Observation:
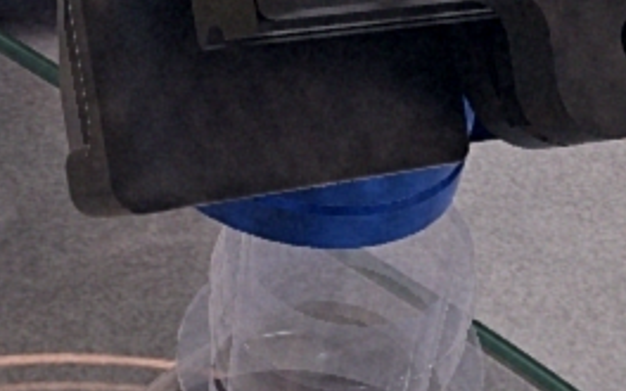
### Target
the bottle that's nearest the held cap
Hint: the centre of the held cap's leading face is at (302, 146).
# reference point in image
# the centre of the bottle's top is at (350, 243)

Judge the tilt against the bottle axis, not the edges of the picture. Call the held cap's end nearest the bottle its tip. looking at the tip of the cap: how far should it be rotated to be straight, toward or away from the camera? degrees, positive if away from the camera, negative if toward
+8°
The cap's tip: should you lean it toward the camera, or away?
away
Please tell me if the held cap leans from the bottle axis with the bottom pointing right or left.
left
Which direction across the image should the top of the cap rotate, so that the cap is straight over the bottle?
Left
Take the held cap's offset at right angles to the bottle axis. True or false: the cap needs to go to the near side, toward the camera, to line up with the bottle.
True
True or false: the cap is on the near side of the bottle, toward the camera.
False
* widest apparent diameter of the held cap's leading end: 323 px
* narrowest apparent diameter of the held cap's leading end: 183 px
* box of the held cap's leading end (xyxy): [140, 57, 457, 248]
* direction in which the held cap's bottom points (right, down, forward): [-0.20, 0.77, 0.60]
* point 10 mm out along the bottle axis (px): (363, 170)
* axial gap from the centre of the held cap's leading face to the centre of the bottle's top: 8.8 mm
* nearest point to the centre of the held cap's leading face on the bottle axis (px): (361, 179)
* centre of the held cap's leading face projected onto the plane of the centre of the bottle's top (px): (294, 210)
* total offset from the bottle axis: 6.9 mm
